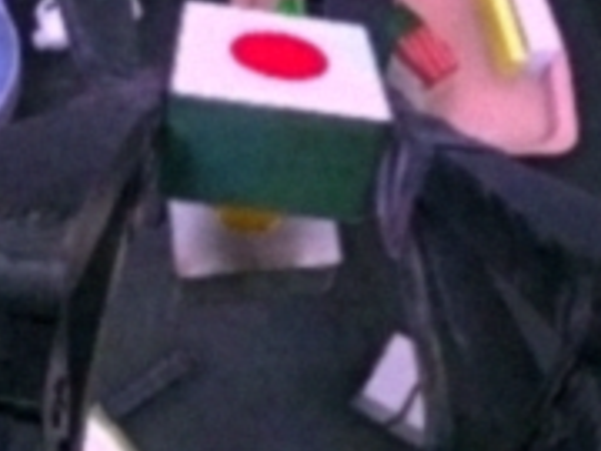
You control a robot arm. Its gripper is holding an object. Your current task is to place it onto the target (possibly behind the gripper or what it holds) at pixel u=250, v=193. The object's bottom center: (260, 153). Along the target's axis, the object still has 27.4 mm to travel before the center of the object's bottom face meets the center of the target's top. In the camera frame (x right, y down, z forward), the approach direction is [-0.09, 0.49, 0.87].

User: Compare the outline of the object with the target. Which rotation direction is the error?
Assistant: Clockwise

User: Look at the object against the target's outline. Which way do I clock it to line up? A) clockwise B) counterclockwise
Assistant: B

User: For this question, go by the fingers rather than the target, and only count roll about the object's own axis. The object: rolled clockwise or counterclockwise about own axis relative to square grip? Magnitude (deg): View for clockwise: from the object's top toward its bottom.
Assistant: 0 degrees

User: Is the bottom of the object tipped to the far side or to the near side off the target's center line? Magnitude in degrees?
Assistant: near side, 30 degrees

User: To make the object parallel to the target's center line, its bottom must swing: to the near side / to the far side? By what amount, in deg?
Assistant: far side, 30 degrees

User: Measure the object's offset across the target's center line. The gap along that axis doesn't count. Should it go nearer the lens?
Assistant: No

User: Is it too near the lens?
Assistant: Yes

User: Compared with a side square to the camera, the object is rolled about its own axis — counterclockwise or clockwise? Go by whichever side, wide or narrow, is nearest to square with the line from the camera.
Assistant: counterclockwise

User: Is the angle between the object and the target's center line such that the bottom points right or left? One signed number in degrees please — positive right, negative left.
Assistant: 0
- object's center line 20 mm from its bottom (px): (277, 63)
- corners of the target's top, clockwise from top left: (161, 123), (320, 113), (345, 266), (172, 280)
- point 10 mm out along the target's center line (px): (254, 174)
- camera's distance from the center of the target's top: 18.6 cm
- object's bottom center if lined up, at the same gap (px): (261, 137)
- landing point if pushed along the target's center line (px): (249, 207)
